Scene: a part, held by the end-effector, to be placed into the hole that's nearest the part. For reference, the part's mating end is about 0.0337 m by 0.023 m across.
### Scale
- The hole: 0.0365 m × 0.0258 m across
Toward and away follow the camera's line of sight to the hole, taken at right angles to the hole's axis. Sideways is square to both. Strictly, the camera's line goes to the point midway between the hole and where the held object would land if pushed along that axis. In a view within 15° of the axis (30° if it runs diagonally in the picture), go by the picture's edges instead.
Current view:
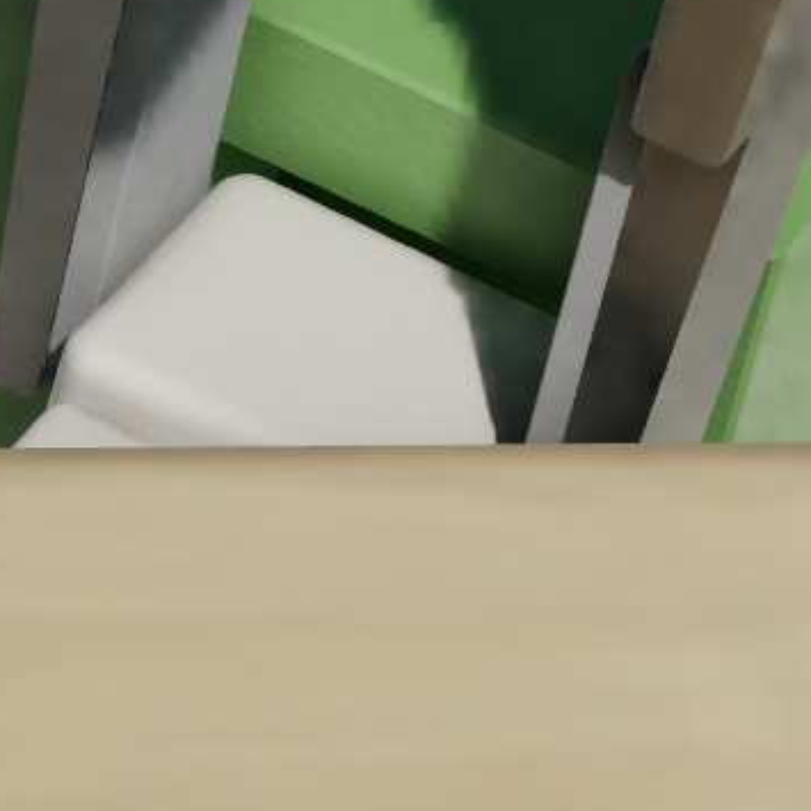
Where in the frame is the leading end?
(395, 364)
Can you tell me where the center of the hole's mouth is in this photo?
(383, 353)
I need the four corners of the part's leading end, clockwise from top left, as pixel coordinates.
(240, 155), (623, 340), (549, 569), (175, 387)
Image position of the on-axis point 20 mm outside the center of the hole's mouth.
(264, 504)
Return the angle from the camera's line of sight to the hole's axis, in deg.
46 degrees
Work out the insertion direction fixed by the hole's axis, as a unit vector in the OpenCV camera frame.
[0.42, -0.58, 0.70]
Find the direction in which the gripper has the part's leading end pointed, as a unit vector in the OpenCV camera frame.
[0.38, -0.51, 0.77]
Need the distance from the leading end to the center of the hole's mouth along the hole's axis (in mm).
3.5 mm
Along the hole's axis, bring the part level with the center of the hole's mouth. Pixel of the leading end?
(416, 338)
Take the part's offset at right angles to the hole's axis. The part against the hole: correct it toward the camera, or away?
away
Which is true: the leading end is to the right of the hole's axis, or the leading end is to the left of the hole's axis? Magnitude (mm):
right, 1.2 mm
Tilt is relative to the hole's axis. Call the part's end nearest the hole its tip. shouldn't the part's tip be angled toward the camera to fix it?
yes
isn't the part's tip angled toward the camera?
no
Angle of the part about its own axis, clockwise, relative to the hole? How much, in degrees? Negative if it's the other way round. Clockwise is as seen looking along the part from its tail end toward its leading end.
1
